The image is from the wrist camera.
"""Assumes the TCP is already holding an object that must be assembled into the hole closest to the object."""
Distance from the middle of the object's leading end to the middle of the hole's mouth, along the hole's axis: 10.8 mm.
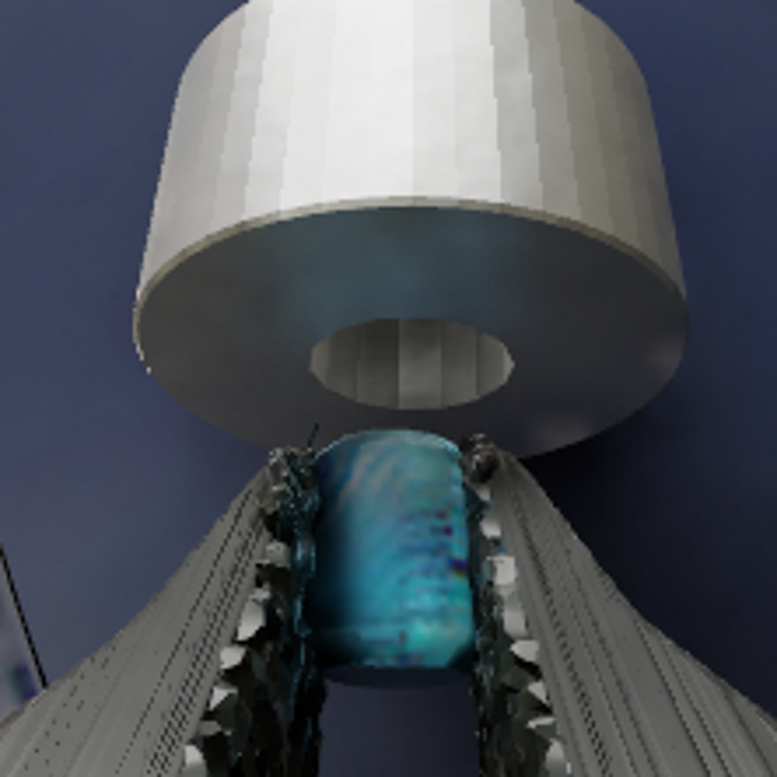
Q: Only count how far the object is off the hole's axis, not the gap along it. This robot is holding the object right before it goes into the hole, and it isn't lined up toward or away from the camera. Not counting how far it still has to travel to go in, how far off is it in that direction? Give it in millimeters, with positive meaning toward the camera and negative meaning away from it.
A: +1.9 mm
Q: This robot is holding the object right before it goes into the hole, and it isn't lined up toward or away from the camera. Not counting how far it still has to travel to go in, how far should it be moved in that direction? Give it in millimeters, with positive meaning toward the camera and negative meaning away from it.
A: -1.9 mm
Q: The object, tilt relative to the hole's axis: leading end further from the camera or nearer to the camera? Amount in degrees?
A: further, 1°
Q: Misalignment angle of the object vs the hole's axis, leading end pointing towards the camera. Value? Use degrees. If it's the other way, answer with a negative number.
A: -1
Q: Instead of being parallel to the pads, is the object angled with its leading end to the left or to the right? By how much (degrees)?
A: right, 1°
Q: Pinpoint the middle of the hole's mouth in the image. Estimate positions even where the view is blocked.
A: [411, 367]
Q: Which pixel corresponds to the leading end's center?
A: [393, 455]
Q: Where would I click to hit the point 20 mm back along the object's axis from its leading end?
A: [392, 655]
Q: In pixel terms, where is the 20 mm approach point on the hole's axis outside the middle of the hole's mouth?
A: [410, 551]
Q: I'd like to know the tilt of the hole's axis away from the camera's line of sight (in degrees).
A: 62°
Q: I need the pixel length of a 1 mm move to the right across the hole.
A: 9.8
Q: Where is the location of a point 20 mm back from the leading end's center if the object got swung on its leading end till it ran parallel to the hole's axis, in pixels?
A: [390, 655]
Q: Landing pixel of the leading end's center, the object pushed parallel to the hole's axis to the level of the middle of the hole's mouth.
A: [395, 358]
